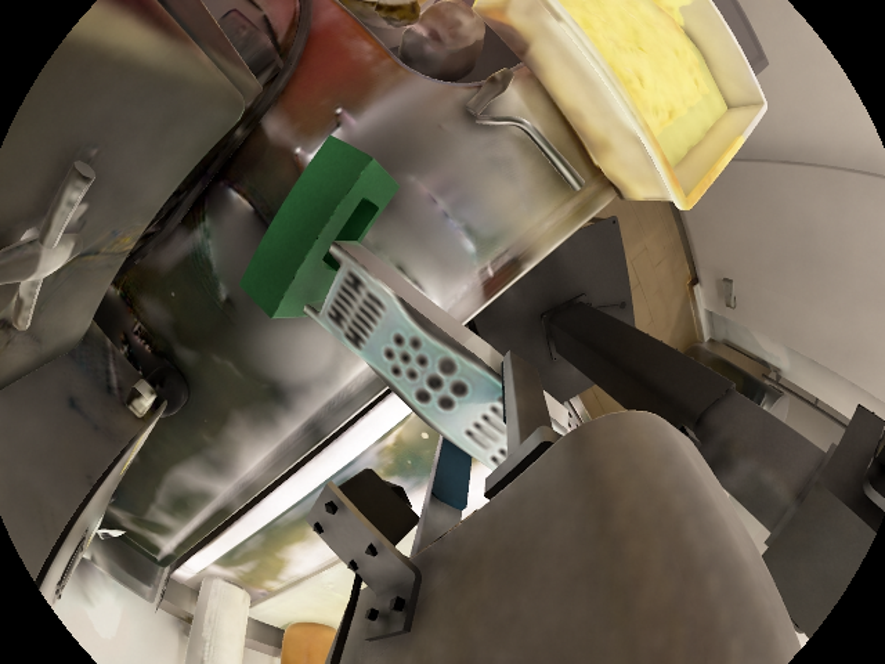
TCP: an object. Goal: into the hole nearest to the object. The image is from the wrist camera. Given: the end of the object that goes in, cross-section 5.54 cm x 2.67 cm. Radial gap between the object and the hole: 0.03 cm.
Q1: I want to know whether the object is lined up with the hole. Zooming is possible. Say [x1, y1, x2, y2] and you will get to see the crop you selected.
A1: [150, 120, 550, 520]
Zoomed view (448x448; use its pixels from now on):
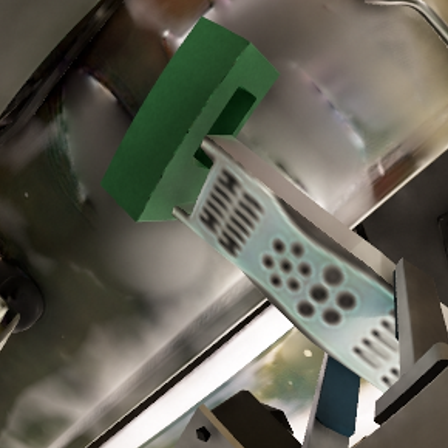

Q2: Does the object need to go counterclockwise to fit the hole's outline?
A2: No

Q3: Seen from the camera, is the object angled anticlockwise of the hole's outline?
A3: Yes

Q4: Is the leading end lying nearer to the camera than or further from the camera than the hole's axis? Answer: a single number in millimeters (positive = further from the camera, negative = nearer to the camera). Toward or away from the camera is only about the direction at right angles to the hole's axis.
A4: -6

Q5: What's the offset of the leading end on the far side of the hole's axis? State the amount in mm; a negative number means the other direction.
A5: -6

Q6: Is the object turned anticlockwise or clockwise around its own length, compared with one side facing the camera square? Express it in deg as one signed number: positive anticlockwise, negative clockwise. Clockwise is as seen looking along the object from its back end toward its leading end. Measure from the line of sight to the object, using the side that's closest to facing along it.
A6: 30

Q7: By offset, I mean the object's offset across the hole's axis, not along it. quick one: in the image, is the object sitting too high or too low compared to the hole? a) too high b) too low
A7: b

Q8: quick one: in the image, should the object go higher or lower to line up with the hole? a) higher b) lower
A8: a
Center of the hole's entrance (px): (223, 129)
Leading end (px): (199, 174)
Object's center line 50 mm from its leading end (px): (260, 227)
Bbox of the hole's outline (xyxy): [187, 84, 258, 169]
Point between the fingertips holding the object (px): (375, 319)
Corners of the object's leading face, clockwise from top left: (204, 134), (232, 133), (196, 207), (168, 215)
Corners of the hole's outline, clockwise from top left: (240, 84), (258, 97), (209, 169), (187, 164)
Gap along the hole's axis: 10 mm
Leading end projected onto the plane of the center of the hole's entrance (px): (188, 165)
